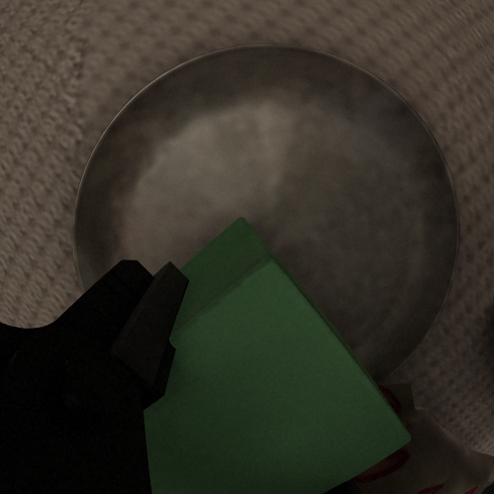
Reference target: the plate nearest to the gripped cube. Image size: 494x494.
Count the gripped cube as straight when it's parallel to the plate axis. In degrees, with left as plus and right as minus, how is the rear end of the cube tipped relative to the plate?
-3.9°
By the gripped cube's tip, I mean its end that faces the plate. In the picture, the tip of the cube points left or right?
left
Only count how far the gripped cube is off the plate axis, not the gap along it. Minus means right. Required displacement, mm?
-16 mm
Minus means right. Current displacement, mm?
16 mm
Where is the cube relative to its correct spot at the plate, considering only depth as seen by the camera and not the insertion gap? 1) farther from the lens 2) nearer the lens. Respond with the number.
1
